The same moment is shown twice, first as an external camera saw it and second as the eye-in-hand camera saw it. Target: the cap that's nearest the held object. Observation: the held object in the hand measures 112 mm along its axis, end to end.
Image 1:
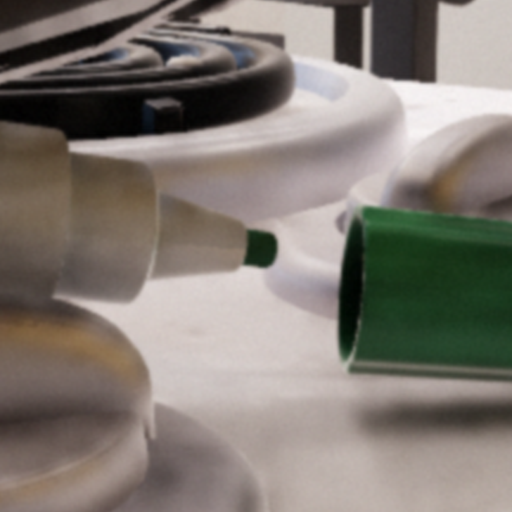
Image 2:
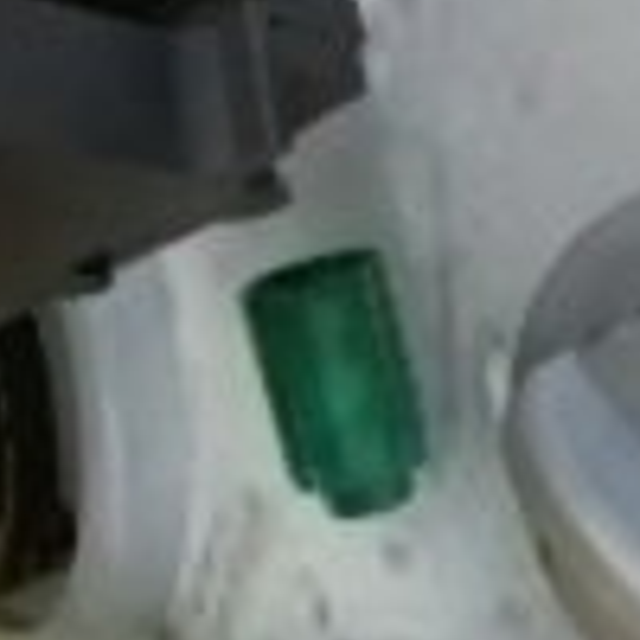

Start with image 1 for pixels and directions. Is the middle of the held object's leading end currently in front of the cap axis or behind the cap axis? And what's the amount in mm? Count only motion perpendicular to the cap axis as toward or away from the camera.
Behind, 0.5 mm
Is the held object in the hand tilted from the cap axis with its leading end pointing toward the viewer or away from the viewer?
Away
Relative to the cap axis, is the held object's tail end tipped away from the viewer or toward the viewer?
Toward
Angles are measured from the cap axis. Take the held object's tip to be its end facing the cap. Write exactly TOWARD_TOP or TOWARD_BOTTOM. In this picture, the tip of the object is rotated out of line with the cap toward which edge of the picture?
TOWARD_BOTTOM
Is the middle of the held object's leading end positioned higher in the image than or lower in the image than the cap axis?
Higher
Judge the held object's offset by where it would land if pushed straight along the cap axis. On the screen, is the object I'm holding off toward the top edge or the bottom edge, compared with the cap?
top
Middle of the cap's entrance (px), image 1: [350, 288]
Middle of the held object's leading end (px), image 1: [273, 250]
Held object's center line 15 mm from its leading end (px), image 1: [124, 232]
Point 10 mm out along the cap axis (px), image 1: [248, 280]
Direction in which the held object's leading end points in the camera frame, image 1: [0.93, 0.09, 0.36]
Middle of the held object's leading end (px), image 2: [280, 209]
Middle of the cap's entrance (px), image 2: [313, 270]
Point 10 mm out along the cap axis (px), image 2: [290, 181]
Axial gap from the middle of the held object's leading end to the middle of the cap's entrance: 7.8 mm
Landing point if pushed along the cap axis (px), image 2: [298, 279]
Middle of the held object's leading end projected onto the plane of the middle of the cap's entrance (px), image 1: [352, 257]
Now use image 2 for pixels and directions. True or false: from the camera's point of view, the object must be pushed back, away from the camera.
True
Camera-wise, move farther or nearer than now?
Farther
